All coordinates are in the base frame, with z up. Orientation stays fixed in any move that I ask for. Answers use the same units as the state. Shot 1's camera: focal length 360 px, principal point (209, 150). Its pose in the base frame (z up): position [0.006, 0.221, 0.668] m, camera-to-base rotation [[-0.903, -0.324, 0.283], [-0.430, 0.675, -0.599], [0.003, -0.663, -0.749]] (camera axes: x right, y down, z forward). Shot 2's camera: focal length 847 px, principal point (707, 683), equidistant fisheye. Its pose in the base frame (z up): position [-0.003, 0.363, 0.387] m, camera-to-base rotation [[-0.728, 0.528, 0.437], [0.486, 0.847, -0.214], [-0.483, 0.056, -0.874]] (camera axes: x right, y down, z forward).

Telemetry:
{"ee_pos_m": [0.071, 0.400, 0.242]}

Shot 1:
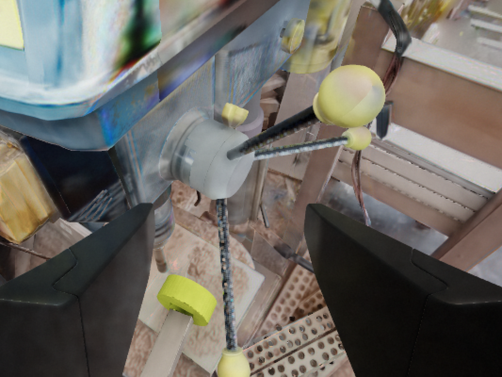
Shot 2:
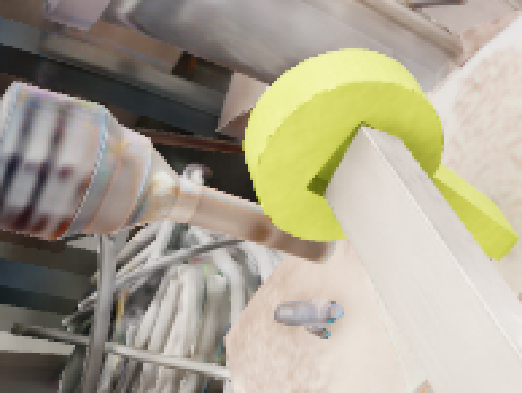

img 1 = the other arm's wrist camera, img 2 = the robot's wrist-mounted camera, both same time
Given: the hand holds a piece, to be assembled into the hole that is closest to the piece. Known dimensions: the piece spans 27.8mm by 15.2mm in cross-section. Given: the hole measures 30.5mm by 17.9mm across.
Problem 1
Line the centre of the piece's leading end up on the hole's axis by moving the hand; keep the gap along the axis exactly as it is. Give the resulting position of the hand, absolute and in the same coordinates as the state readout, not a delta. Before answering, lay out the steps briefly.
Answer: Now at [0.071, 0.400, 0.242]
Move by [0.002, 0.000, 0.001]
x: 0.071 + 0.002 = 0.073
y: 0.400 + 0.000 = 0.400
z: 0.242 + 0.001 = 0.243
So: [0.073, 0.400, 0.243]
